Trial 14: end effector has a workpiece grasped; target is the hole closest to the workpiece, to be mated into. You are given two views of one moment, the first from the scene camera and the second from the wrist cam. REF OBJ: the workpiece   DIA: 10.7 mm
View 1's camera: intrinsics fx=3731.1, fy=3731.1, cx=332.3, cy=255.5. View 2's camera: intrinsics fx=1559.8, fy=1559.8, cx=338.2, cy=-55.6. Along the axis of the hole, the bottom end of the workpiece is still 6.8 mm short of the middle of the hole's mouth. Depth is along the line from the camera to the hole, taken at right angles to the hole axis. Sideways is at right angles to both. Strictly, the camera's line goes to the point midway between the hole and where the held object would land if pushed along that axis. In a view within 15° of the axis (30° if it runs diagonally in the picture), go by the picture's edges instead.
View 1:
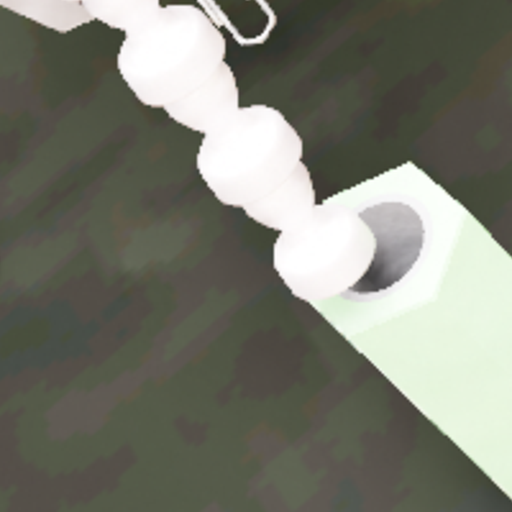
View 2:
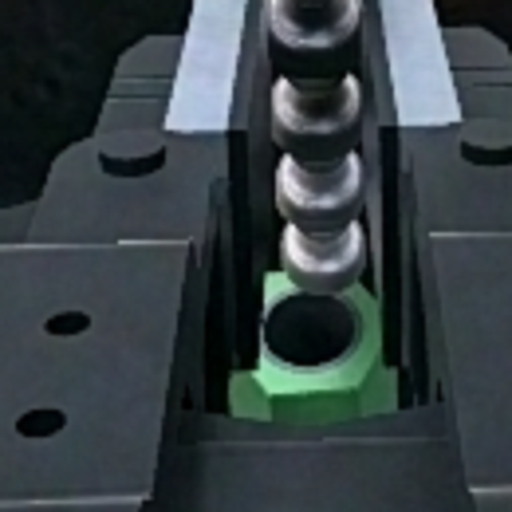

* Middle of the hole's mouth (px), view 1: (377, 247)
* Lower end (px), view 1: (334, 264)
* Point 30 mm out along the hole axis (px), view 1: (242, 109)
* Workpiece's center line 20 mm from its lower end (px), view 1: (239, 143)
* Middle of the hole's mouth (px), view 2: (308, 328)
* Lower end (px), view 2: (324, 258)
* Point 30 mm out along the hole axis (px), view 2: (297, 162)
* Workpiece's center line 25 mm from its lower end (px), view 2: (319, 154)
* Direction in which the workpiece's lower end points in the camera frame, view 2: [0.01, 0.63, 0.78]
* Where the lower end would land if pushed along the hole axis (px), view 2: (326, 293)
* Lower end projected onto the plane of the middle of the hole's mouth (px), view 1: (363, 294)
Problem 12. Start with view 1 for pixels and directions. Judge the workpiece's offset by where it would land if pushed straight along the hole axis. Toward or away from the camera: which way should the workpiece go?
Away from the camera
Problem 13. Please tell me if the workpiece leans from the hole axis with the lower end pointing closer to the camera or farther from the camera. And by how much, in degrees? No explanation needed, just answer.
11° closer
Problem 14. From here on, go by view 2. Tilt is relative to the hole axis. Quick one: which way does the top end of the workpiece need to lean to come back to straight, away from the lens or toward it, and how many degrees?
Away from the lens, 13°
